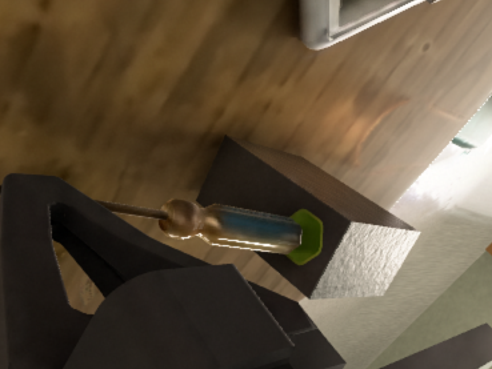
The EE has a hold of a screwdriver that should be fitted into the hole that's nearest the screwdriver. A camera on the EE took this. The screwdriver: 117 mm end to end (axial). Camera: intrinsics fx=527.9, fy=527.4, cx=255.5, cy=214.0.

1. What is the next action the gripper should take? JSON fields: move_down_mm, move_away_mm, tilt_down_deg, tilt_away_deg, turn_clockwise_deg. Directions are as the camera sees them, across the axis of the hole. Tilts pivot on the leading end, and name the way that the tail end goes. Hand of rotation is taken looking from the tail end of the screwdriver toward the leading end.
{"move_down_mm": -0.2, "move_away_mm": -1.7, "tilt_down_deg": 2, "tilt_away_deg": -8, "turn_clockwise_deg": 0}
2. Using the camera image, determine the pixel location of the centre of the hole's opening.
(301, 236)
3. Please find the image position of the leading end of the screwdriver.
(294, 236)
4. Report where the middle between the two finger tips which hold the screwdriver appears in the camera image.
(33, 185)
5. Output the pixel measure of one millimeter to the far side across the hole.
2.1
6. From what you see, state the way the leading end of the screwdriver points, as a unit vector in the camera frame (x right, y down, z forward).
[0.75, 0.14, 0.64]
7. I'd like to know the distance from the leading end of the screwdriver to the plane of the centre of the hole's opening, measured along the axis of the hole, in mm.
2 mm
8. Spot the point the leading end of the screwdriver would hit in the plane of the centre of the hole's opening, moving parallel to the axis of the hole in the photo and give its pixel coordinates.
(297, 237)
